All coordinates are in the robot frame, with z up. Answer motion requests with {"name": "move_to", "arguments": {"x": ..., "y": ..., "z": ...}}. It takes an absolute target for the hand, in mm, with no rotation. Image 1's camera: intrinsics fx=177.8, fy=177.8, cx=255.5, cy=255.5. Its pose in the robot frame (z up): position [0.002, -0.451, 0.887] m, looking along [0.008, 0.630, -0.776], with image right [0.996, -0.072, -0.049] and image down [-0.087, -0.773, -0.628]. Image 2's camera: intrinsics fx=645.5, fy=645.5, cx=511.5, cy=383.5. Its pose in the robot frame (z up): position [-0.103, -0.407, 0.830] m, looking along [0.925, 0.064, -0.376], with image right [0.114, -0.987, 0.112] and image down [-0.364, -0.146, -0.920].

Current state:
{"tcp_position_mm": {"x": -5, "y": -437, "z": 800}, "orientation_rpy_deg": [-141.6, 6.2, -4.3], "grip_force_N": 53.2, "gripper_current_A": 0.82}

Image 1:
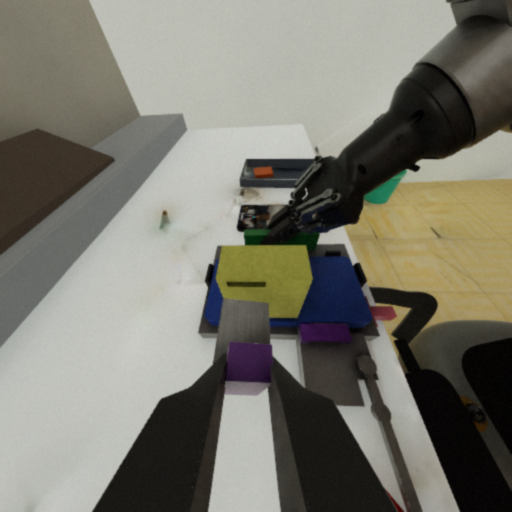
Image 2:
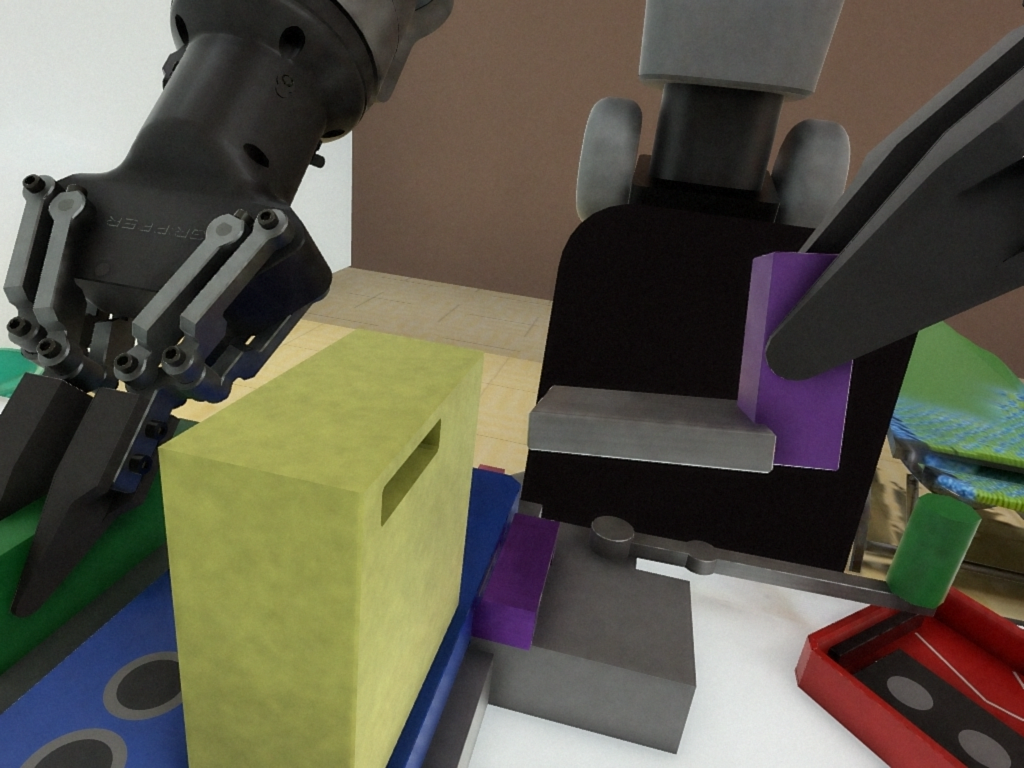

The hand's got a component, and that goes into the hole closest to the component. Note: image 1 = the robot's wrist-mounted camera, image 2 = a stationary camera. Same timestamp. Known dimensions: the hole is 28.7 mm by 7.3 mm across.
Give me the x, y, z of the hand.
{"x": -5, "y": -437, "z": 800}
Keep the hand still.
{"name": "move_to", "arguments": {"x": -5, "y": -437, "z": 800}}
